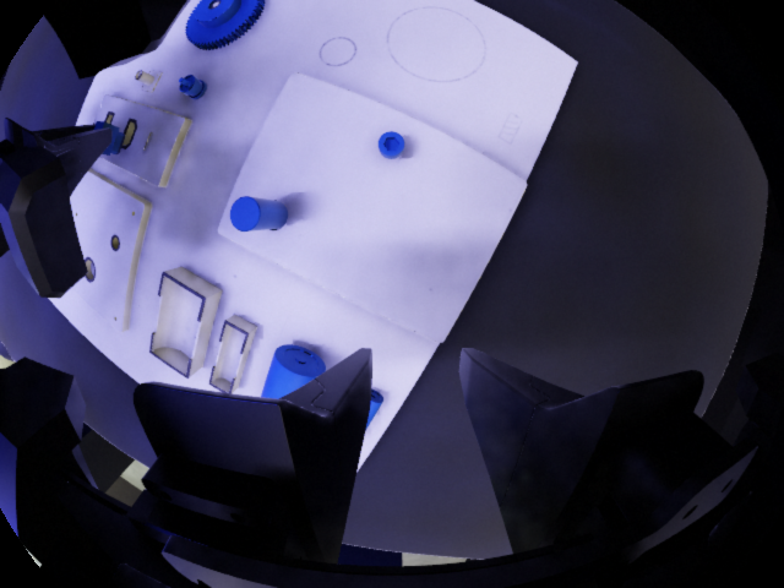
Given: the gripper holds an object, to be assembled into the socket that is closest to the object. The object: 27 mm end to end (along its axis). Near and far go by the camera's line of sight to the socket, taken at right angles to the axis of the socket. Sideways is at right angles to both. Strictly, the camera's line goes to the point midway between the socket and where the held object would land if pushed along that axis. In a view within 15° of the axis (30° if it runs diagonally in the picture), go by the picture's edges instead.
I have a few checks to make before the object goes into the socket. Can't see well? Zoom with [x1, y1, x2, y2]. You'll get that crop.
[50, 90, 180, 220]
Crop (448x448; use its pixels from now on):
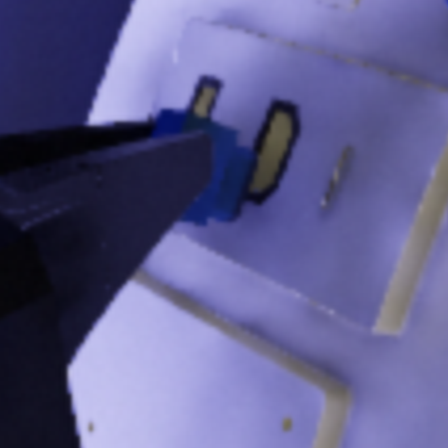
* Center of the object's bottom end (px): (239, 187)
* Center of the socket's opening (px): (270, 153)
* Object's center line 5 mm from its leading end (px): (224, 182)
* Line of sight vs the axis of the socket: 52 degrees
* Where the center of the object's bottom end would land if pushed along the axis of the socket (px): (256, 190)
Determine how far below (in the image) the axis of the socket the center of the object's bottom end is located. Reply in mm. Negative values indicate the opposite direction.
8.7
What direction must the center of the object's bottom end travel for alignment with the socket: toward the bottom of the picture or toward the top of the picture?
Up
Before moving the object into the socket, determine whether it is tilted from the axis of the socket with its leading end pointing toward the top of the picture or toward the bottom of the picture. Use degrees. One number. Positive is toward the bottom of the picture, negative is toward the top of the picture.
5
